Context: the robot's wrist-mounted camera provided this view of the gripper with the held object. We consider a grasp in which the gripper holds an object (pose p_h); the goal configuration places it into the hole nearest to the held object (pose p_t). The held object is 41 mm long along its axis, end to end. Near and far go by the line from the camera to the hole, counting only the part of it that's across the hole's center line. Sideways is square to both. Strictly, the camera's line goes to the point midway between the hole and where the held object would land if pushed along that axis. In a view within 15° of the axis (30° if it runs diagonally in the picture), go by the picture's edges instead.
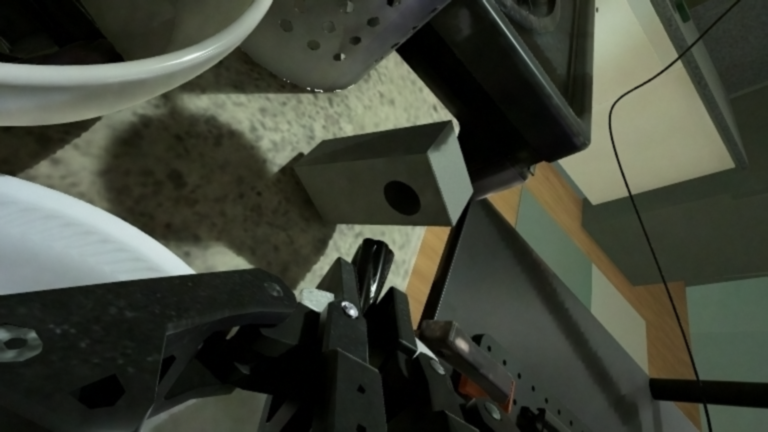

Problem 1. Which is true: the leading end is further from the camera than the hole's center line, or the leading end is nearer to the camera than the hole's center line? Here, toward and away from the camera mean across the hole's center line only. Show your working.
Leading end at (377, 249), hole at (401, 198)
Gap along the axis ≈ 20.8 mm
Pushed straight in, it lands at (399, 218)
Its miss has a component of 17.9 px further from the camera
Scale that way ≈ 1.49 px/mm
Offset = 17.9 / 1.49 = 12.0 mm
So: Further
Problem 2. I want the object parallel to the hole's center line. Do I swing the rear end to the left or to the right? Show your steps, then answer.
Leading end at (377, 249)
20 mm back along its center line: (361, 288)
If it were straight, that would be at (352, 284)
The difference has a component of 9.6 px to the right
At about 2.58 px/mm, that's 9.6 / 2.58 = 3.7 mm
Its rear end leans asin(3.7 / 20) = 11° that way, so its leading end points to the left
So: Left
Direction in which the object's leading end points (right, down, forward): [0.29, -0.69, 0.67]
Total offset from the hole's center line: 12.7 mm
